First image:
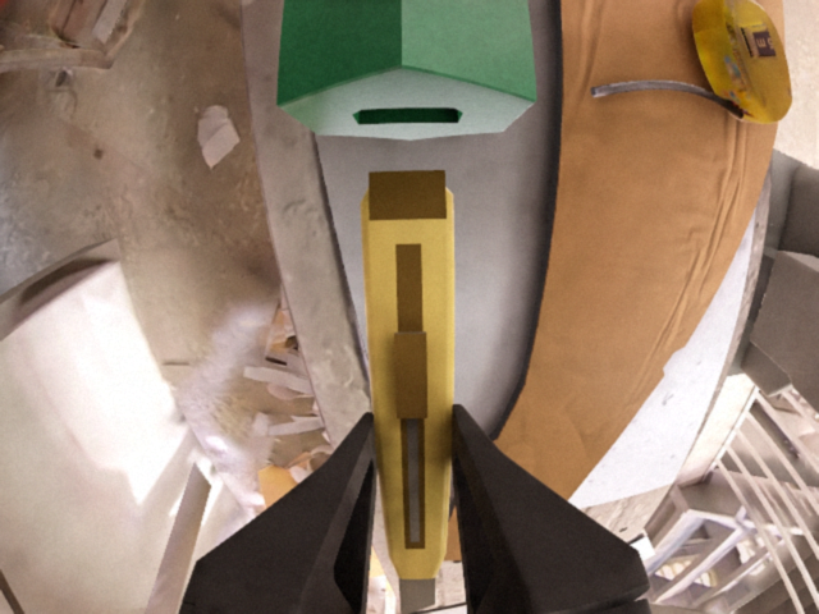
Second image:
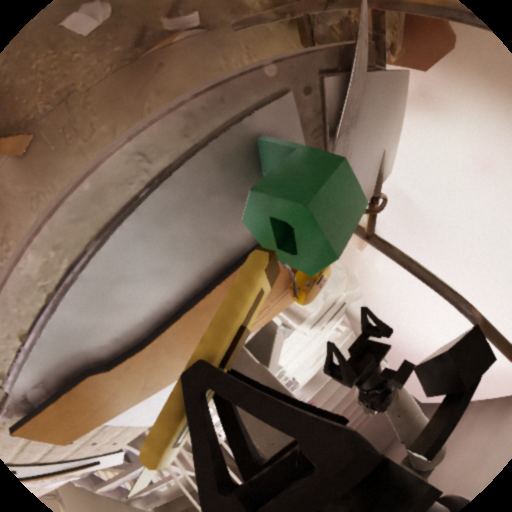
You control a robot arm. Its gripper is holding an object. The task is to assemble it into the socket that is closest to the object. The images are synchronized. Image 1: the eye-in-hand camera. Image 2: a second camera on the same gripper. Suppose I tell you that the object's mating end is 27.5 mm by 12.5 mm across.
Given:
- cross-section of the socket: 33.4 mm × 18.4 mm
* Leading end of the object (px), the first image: [407, 176]
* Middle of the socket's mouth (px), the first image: [407, 116]
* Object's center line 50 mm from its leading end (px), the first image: [410, 340]
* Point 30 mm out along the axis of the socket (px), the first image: [408, 209]
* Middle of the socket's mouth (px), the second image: [284, 237]
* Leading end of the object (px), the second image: [269, 259]
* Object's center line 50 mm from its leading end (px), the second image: [231, 328]
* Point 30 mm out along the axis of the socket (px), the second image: [258, 269]
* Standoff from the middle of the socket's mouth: 20 mm
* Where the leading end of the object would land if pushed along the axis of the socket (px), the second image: [286, 238]
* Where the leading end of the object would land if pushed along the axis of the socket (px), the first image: [406, 114]
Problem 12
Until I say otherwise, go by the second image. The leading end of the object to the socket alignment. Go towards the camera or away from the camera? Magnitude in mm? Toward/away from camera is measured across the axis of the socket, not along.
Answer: Away, 1 mm
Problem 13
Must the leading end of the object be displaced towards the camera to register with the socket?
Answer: No
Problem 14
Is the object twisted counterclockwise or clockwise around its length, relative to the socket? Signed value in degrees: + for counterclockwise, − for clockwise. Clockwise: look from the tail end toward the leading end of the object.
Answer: -1
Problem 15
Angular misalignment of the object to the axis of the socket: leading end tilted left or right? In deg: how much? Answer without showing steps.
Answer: Left, 9°
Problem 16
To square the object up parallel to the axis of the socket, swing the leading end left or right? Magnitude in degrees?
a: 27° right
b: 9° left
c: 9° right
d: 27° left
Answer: c
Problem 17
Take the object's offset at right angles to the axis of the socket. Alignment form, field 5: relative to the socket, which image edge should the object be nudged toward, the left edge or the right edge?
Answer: Left edge
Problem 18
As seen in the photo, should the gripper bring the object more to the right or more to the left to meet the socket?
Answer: It should bring it more to the left.
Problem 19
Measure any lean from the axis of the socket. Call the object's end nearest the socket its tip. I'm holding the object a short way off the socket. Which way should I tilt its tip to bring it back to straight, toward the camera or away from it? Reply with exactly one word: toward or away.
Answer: toward
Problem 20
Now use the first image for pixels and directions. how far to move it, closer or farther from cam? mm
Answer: farther, 2 mm
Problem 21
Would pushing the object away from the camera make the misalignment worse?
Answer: No
